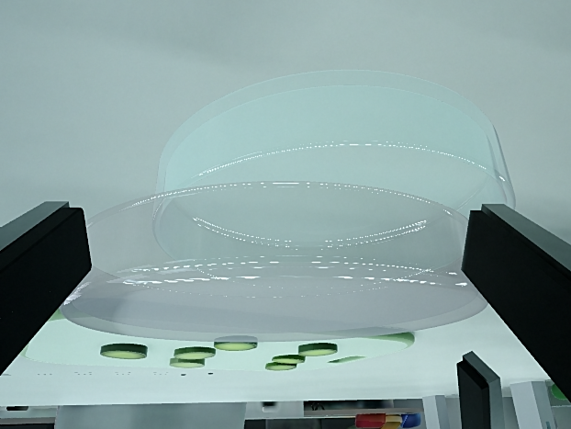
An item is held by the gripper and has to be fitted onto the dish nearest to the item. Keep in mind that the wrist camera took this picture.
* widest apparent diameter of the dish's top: 364 px
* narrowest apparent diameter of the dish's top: 145 px
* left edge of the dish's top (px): (158, 249)
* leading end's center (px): (277, 260)
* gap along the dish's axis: 5.4 mm
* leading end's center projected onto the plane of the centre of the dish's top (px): (277, 243)
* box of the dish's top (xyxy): [152, 141, 514, 289]
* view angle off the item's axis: 74.7 degrees
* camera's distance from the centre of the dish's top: 12.9 cm
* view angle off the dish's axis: 68.0 degrees
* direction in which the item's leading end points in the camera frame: [-0.03, -0.93, 0.37]
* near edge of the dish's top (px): (339, 141)
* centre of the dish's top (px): (330, 241)
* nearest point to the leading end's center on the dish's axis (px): (331, 259)
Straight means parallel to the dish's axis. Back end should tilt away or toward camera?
toward
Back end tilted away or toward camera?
away
